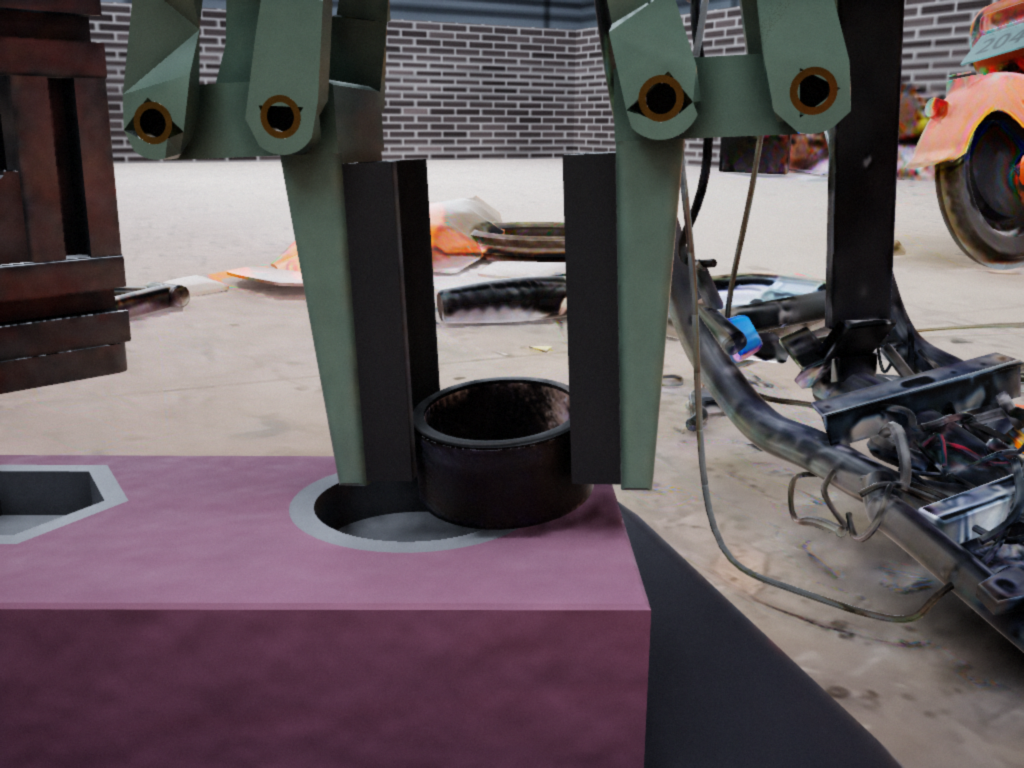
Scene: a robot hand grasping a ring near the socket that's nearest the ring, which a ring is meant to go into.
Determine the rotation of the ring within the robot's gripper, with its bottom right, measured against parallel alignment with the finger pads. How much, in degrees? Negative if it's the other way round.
0.2

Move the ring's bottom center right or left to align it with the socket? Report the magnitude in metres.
0.016 m left

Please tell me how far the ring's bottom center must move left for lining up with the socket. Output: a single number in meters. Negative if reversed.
0.016

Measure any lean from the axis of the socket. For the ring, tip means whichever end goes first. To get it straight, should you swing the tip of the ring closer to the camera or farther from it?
closer

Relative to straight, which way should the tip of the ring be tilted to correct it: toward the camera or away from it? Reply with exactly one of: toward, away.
toward

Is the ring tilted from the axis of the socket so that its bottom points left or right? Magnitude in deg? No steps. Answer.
4.6° right

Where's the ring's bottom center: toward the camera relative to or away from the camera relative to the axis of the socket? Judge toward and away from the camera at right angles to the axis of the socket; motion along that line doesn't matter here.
toward

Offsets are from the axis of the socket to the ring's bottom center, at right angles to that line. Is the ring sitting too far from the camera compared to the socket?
No

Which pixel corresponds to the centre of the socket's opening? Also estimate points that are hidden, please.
(414, 501)

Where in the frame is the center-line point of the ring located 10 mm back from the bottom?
(502, 432)

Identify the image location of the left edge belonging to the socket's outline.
(314, 502)

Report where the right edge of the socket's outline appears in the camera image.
(513, 500)

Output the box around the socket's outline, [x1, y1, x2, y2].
[314, 468, 513, 541]

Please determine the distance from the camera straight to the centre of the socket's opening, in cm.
17.2 cm

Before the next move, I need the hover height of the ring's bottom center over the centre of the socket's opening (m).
0.003

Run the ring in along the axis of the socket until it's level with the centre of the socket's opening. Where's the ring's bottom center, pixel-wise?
(506, 503)
